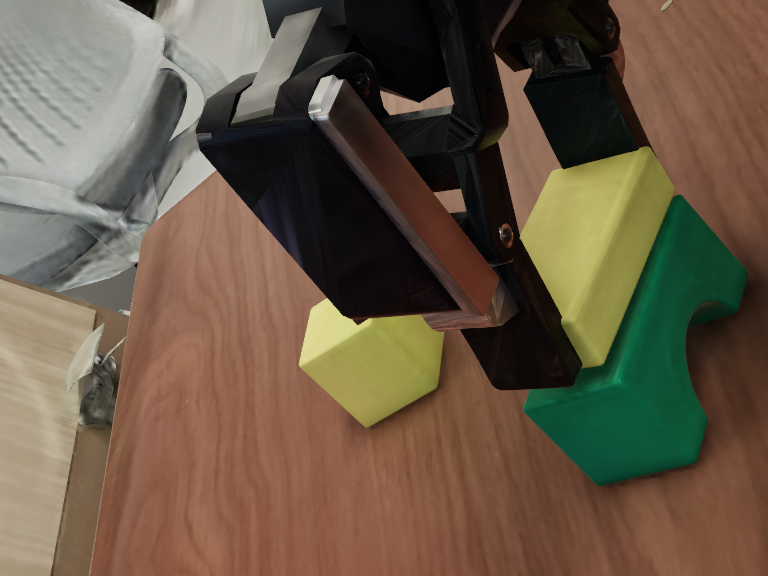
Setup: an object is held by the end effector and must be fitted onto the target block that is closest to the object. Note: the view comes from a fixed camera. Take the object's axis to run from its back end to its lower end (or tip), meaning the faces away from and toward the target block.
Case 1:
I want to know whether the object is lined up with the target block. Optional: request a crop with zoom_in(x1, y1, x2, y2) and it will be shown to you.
zoom_in(308, 90, 768, 550)
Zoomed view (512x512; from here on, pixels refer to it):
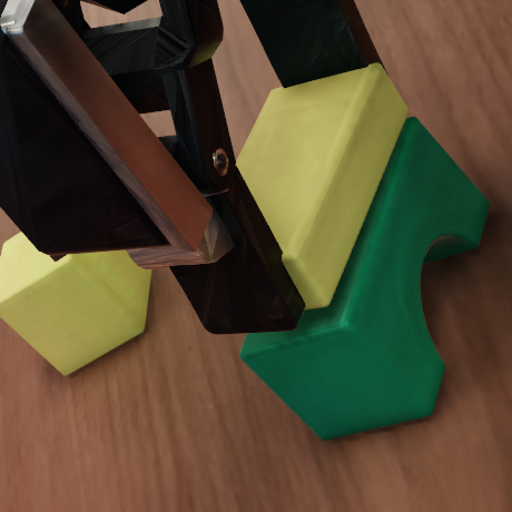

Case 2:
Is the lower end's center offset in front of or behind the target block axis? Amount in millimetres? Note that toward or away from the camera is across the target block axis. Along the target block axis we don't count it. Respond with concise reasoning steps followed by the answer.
Lower end at [315, 216], target block at [327, 232]
Gap along the axis ≈ 3.5 mm
Pushed straight on, it lands at [325, 227]
Its miss has a component of 5.4 px away from the viewer
Scale that way ≈ 2.31 px/mm
Offset = 5.4 / 2.31 = 2.3 mm
Answer: behind, 2.3 mm

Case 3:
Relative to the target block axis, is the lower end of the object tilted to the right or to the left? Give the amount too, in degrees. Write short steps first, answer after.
Lower end at [315, 216]
10 mm back along its center line: [292, 181]
If it were straight, that would be at [286, 185]
The difference has a component of 6.5 px to the right
At about 4.83 px/mm, that's 6.5 / 4.83 = 1.3 mm
Its back end leans asin(1.3 / 10) = 7° that way, so its lower end points to the left
Answer: left, 7°

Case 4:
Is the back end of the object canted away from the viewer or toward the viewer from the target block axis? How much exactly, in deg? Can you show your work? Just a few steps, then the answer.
Lower end at [315, 216]
10 mm back along its center line: [292, 181]
If it were straight, that would be at [286, 185]
The difference has a component of 1.0 px toward the viewer
At about 2.19 px/mm, that's 1.0 / 2.19 = 0.5 mm
Its back end leans asin(0.5 / 10) = 3° that way, so its lower end points away from the viewer
Answer: toward, 3°

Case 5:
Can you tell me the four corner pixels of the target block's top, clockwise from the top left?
[310, 152], [416, 111], [347, 325], [234, 358]

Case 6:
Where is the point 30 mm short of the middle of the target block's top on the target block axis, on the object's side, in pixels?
[239, 137]

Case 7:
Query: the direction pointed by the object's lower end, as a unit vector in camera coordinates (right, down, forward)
[0.54, 0.71, 0.45]
